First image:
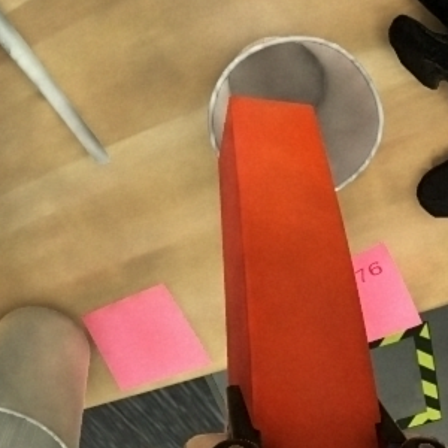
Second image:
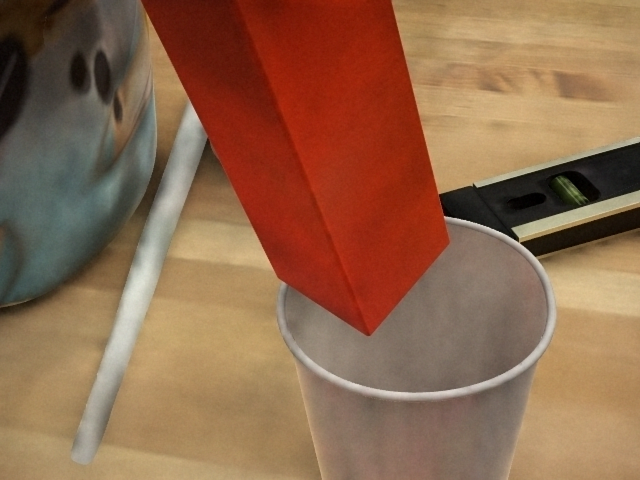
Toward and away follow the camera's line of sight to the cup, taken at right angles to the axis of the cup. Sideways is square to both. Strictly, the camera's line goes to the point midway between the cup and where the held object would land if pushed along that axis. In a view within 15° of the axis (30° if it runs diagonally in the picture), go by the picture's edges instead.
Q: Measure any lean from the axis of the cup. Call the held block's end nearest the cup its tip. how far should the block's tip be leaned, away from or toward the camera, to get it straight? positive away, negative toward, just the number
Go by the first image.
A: +19.4°
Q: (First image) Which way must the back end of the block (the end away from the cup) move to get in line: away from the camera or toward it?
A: Toward it
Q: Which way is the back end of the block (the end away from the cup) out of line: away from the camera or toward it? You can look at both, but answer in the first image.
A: Away from the camera
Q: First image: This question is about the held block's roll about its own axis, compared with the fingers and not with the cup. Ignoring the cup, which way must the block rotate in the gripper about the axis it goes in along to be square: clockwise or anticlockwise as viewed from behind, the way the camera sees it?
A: anticlockwise
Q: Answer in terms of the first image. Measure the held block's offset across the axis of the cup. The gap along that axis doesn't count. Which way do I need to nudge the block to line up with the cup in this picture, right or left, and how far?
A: Right, 16 mm
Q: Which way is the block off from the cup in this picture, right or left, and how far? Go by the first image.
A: Left, 16 mm
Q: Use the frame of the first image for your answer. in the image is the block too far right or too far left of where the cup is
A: too far left
